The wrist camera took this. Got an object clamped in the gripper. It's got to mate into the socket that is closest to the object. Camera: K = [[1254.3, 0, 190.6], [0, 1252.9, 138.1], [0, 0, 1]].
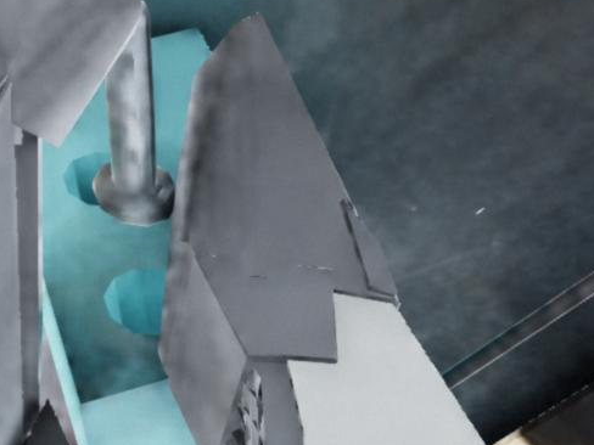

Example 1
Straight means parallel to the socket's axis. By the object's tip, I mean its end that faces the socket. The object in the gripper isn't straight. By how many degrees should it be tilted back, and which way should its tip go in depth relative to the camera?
2°, tip toward the camera

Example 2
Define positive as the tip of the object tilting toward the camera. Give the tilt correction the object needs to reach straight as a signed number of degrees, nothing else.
2

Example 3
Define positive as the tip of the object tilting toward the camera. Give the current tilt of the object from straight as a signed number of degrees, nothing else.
-2

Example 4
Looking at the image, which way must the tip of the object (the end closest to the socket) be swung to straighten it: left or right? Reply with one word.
right

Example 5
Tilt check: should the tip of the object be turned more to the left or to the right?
right
